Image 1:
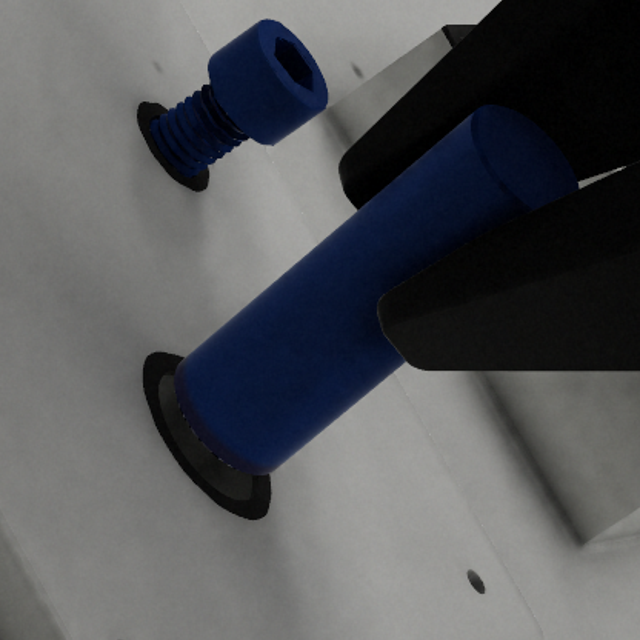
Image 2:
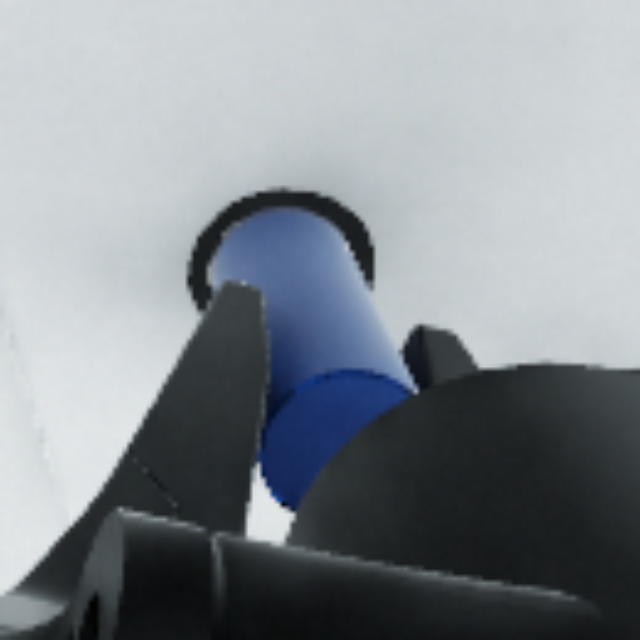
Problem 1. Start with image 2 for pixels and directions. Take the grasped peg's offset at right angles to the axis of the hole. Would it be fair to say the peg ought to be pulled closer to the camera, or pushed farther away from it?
pushed
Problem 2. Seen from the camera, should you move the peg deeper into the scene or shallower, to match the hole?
Deeper
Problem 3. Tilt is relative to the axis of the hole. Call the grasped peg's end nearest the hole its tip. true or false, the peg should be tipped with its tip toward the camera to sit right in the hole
true
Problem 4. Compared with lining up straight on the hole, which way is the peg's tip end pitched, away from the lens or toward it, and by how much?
Away from the lens, 8.1°
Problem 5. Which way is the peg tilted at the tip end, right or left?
Left
